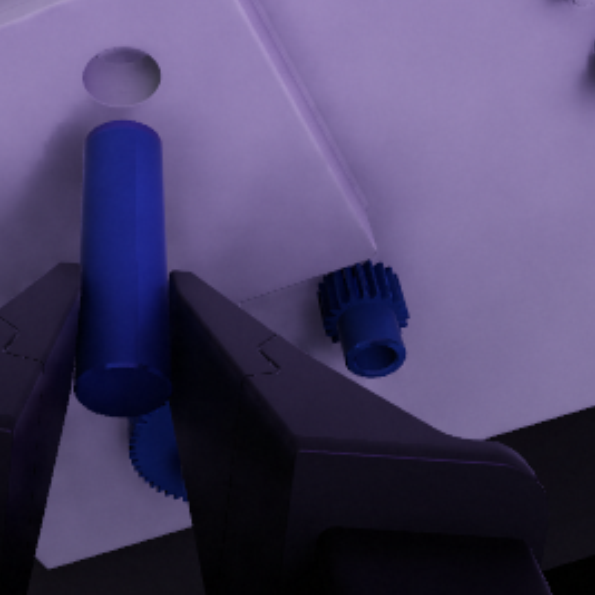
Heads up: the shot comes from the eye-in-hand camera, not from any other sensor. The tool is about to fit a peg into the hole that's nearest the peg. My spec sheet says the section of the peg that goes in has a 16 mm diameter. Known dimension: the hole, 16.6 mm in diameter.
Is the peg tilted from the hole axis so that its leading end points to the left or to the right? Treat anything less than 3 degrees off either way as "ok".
ok
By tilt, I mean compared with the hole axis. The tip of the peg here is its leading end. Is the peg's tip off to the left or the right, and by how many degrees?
The right, 2°
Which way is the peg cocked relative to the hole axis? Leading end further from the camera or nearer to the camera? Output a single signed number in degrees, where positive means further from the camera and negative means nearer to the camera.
-4
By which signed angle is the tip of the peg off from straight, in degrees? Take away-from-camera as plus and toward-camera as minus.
-4°
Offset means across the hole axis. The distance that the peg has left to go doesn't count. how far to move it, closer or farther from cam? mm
closer, 2.8 mm
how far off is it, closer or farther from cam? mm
farther, 2.8 mm
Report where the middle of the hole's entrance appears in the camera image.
(121, 78)
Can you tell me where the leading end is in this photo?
(123, 144)
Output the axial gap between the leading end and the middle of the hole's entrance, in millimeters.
16.1
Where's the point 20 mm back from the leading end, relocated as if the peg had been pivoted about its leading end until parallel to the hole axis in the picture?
(125, 227)
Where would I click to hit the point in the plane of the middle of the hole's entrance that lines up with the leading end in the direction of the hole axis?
(121, 88)
